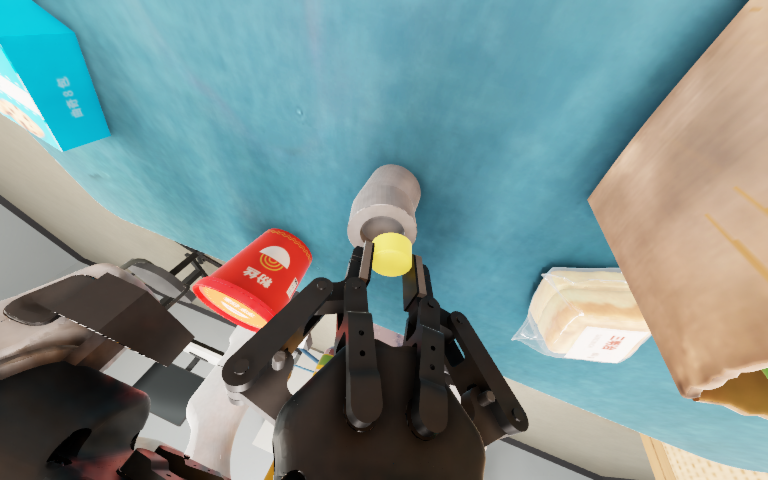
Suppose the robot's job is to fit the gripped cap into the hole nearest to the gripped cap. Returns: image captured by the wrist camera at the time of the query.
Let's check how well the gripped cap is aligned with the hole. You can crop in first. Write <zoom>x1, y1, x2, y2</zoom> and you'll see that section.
<zoom>340, 160, 460, 280</zoom>
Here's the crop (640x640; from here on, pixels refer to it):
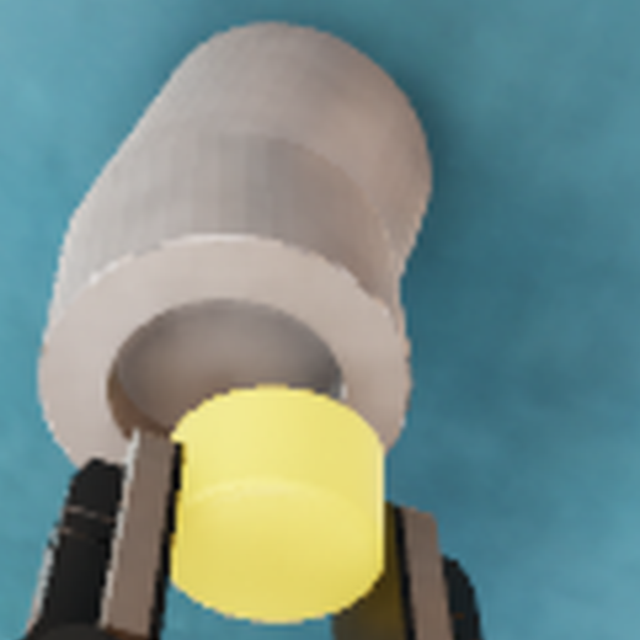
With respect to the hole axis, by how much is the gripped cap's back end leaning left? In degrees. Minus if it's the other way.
3
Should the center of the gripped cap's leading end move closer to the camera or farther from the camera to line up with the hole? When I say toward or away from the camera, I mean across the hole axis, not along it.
farther
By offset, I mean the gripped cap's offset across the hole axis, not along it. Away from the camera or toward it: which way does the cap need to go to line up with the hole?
away
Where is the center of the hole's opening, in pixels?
x=225, y=396
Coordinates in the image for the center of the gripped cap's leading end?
x=275, y=463
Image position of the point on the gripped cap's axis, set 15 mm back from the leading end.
x=270, y=546
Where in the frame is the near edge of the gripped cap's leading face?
x=276, y=386
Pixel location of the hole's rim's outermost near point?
x=223, y=298
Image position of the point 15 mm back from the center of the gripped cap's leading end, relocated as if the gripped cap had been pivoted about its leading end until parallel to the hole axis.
x=277, y=540
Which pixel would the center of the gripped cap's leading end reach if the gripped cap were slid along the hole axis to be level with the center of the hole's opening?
x=273, y=386
